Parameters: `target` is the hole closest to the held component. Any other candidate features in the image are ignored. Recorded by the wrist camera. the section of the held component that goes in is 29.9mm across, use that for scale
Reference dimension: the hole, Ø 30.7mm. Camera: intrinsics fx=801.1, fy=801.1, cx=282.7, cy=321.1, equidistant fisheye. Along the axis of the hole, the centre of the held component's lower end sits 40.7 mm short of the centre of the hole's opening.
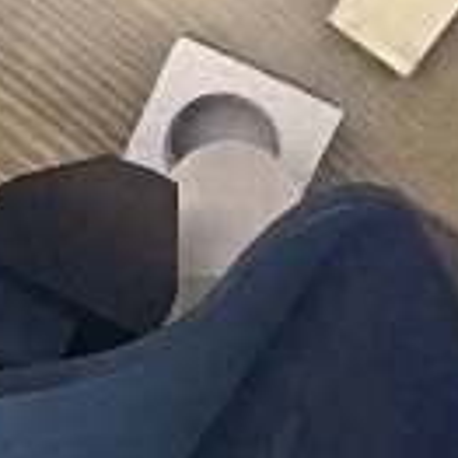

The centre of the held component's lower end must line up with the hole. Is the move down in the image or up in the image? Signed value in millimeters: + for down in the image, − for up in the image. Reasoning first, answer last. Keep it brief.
Leading end at (229, 209), hole at (221, 150)
Gap along the axis ≈ 40.7 mm
Pushed straight in, it lands at (232, 175)
Its miss has a component of 24.7 px down in the image
Scale that way ≈ 3.75 px/mm
Offset = 24.7 / 3.75 = 6.6 mm
Answer: -6.6
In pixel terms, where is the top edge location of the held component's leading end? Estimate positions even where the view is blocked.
(228, 140)
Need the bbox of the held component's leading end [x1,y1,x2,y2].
[160, 140, 299, 275]
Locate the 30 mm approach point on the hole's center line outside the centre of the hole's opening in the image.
(218, 170)
